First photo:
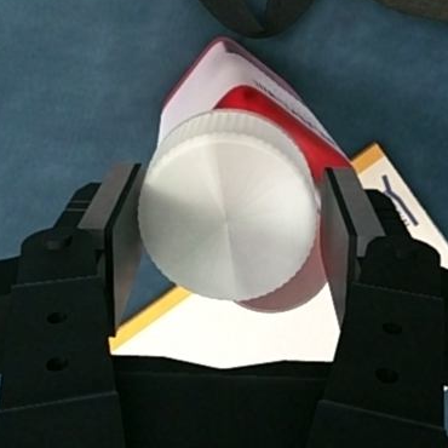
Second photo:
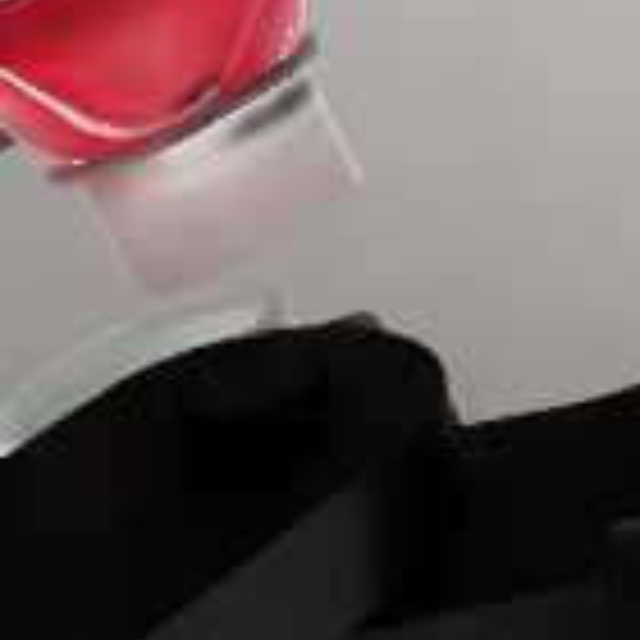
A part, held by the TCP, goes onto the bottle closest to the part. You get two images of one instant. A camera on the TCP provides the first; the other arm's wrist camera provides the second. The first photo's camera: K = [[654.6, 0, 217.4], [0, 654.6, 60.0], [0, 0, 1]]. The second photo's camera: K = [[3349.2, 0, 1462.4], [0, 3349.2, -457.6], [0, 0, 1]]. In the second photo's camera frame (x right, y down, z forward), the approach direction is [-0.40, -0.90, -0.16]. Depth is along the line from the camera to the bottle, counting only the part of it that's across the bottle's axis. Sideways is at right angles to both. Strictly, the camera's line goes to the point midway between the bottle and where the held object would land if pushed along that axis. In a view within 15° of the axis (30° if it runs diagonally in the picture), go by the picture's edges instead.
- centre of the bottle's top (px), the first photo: (272, 253)
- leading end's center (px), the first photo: (229, 188)
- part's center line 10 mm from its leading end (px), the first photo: (228, 205)
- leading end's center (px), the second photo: (138, 359)
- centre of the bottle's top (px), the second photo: (248, 234)
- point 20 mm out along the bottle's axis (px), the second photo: (310, 352)
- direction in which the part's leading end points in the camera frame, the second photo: [-0.31, -0.93, -0.21]
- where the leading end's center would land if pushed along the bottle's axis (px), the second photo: (118, 321)
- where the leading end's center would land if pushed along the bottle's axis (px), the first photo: (228, 179)
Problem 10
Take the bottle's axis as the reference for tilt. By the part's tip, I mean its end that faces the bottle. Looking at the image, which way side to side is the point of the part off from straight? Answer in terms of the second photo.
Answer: Right
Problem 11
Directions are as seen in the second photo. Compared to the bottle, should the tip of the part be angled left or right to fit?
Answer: Left.
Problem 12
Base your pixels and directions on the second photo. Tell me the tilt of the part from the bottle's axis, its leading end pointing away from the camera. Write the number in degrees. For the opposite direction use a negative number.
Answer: -5.0
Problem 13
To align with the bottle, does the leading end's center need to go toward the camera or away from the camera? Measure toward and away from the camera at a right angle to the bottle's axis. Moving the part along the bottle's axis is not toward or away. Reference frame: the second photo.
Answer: away
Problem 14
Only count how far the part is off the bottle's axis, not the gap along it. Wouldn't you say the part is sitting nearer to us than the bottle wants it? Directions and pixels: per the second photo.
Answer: Yes
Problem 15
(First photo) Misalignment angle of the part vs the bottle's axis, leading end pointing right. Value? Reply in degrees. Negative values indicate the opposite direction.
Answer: 6.1
